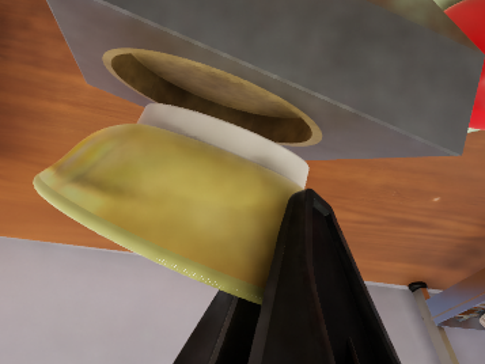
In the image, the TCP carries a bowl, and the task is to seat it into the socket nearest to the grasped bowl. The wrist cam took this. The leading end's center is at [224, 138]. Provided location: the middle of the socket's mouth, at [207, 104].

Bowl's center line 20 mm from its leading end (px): [206, 184]
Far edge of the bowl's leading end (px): [218, 146]
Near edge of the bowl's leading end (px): [234, 123]
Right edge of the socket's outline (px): [306, 141]
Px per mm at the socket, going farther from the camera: 0.5
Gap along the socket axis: 12.2 mm
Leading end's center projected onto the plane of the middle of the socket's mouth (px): [234, 110]
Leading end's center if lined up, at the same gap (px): [197, 130]
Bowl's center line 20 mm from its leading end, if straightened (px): [207, 185]
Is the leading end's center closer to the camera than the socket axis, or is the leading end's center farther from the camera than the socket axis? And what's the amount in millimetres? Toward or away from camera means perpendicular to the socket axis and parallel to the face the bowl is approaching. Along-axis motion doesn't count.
Can't tell exactly from this view: probably between 15.0 mm closer and 4.0 mm closer. A closer look or another angle would help.
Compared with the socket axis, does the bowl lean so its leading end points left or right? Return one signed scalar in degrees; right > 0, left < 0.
1
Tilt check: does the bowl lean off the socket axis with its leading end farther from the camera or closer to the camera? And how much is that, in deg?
1 degree closer
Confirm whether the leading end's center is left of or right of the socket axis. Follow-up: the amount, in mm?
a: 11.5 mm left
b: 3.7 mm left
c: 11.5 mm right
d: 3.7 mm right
c
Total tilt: 1 degree
